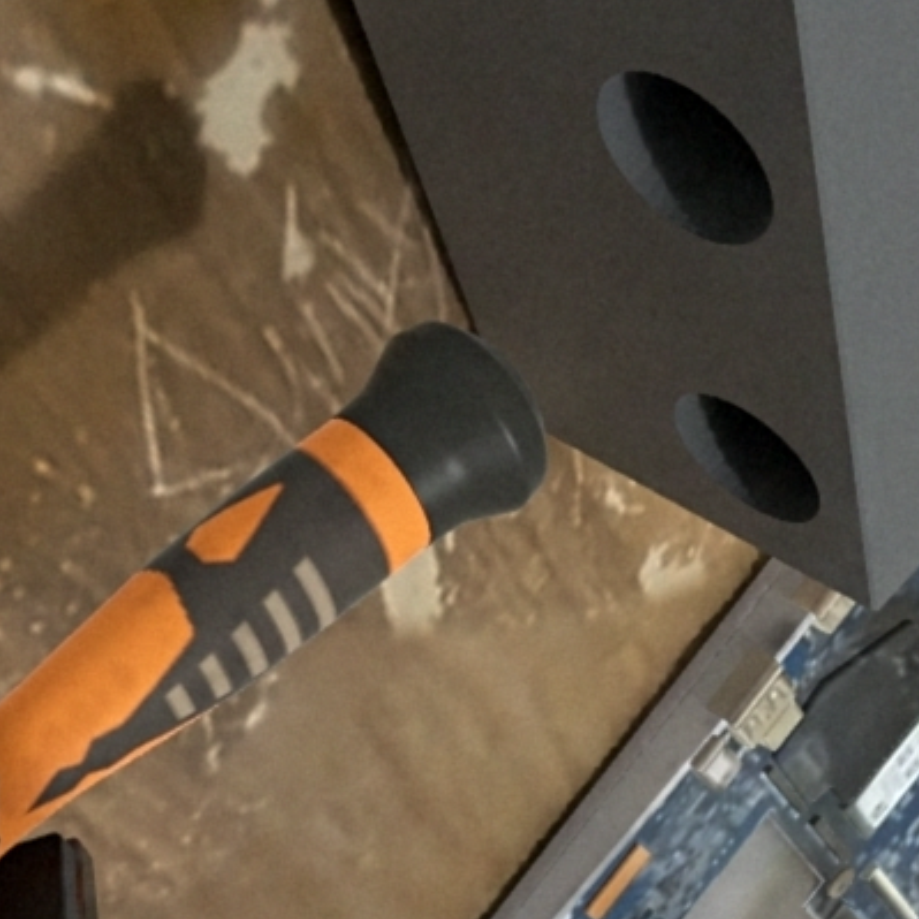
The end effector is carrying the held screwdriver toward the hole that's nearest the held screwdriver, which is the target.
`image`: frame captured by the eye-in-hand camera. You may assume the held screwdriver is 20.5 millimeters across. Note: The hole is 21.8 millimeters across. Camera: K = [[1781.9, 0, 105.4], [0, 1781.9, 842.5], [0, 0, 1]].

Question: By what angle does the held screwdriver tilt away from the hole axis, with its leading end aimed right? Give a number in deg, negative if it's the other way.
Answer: +9
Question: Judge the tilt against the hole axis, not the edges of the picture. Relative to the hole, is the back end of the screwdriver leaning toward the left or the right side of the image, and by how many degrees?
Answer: Toward the left side, 9 degrees
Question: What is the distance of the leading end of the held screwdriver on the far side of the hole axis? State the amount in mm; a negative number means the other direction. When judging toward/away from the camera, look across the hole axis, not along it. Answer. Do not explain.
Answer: -6.0
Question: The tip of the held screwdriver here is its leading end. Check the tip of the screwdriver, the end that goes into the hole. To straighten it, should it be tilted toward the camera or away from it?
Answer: Toward the camera
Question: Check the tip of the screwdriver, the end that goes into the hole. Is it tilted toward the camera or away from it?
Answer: Away from it
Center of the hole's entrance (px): (683, 160)
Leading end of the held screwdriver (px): (510, 381)
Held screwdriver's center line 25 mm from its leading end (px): (306, 539)
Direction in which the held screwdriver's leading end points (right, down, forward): [0.79, -0.62, 0.06]
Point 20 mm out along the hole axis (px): (546, 305)
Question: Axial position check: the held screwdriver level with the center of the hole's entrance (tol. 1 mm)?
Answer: No
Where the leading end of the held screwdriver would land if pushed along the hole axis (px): (724, 154)
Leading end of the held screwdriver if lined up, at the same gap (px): (476, 379)
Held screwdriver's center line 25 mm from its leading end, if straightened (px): (331, 570)
